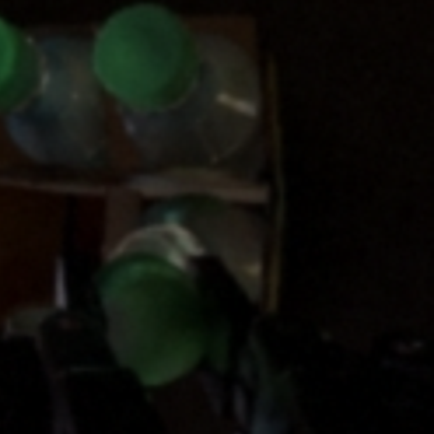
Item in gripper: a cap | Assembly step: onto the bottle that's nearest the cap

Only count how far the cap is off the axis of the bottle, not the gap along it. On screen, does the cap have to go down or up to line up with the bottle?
Up
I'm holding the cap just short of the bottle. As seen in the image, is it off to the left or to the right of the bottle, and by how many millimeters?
To the right, 2.4 mm
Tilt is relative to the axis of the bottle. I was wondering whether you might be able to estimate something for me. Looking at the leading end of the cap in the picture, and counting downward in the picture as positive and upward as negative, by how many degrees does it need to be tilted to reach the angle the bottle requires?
+16°
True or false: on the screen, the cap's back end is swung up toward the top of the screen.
False
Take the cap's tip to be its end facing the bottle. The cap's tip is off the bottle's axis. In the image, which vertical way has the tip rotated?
Up
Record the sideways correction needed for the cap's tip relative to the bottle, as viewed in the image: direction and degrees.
Right, 23°
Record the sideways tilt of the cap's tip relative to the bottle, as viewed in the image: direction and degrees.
Left, 23°
